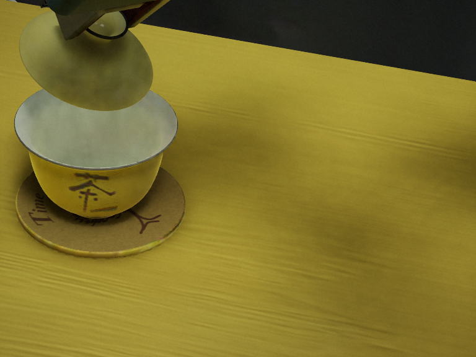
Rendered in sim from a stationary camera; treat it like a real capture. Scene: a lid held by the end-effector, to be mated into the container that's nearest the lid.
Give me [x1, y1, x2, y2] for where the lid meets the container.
[0, 0, 270, 270]
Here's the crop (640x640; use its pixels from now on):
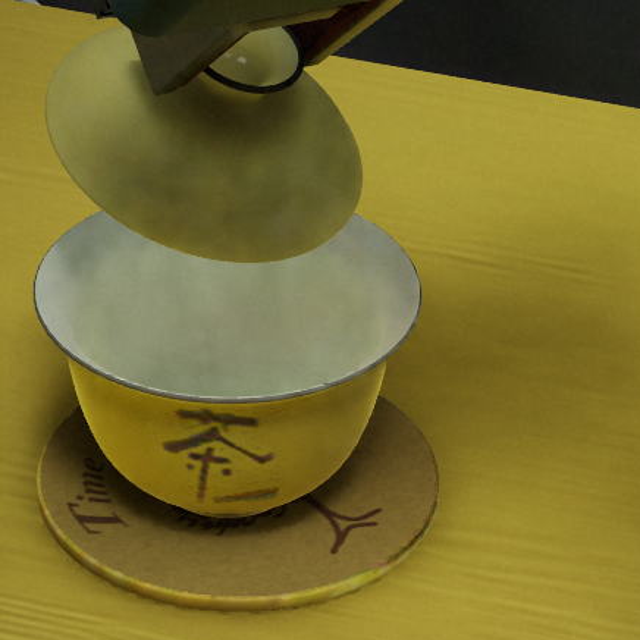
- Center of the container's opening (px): [228, 288]
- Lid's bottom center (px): [205, 142]
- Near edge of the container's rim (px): [228, 396]
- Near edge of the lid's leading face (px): [193, 258]
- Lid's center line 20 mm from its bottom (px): [230, 80]
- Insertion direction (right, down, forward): [-0.07, 0.81, 0.59]
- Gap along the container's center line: 38 mm
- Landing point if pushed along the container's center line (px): [204, 280]
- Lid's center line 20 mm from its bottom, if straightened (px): [205, 66]

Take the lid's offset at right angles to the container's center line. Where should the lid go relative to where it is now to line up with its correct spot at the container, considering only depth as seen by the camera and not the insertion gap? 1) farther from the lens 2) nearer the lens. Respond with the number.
2

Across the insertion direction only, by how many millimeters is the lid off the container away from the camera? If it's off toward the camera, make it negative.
+3 mm

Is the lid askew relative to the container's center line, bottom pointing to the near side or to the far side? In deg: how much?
12° to the far side

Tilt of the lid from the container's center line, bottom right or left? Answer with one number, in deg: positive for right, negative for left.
-16
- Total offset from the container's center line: 6 mm
